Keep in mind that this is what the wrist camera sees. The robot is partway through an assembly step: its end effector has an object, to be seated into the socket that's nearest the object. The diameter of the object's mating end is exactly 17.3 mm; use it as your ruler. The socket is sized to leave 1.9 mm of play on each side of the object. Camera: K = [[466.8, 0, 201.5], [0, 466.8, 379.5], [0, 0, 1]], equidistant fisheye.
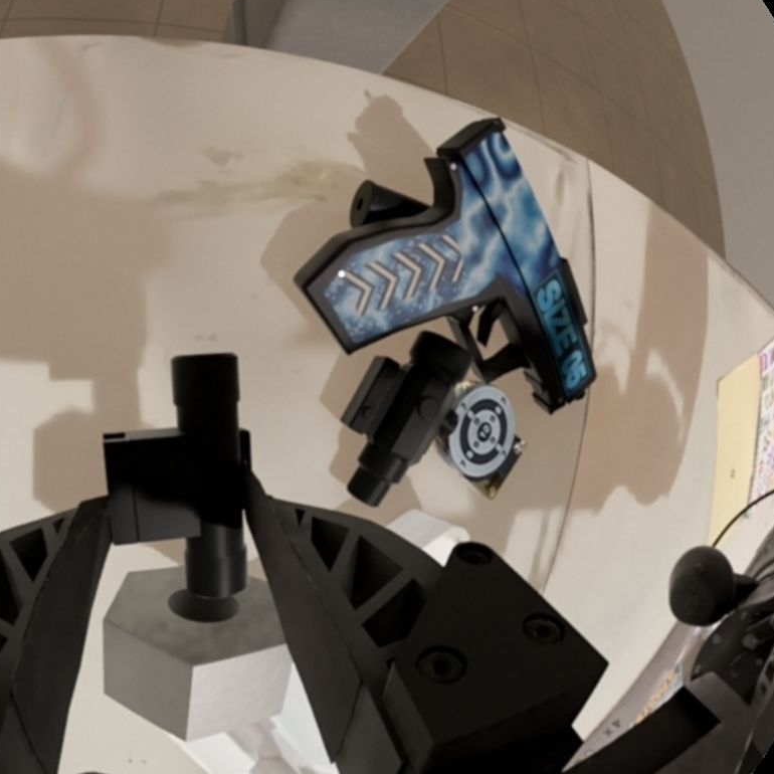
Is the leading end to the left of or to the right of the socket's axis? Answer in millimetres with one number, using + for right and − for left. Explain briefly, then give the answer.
Leading end at (217, 586), socket at (203, 603)
Gap along the axis ≈ 9.2 mm
Pushed straight in, it lands at (214, 613)
Its miss has a component of 11.7 px right
Scale that way ≈ 3.45 px/mm
Offset = 11.7 / 3.45 = 3.4 mm
Final answer: 3.4
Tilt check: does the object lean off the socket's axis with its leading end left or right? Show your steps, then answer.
Leading end at (217, 586)
50 mm back along its center line: (207, 408)
If it were straight, that would be at (234, 409)
The difference has a component of 27.4 px left
At about 3.93 px/mm, that's 27.4 / 3.93 = 7.0 mm
Its tail end leans asin(7.0 / 50) = 8° that way, so its leading end points right
Final answer: Right
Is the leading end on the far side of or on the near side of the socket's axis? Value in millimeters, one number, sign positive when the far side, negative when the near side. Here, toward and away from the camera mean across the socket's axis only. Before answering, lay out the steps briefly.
Leading end at (217, 586), socket at (203, 603)
Gap along the axis ≈ 9.2 mm
Pushed straight in, it lands at (214, 613)
Its miss has a component of 8.1 px to the near side
Scale that way ≈ 1.72 px/mm
Offset = 8.1 / 1.72 = 4.7 mm
Final answer: -4.7
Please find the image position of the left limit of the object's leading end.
(186, 586)
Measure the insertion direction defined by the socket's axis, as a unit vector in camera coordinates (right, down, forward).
[-0.08, 1.00, 0.06]
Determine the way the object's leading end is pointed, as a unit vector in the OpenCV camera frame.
[0.06, 1.00, 0.04]
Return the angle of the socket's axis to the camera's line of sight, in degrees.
59 deg
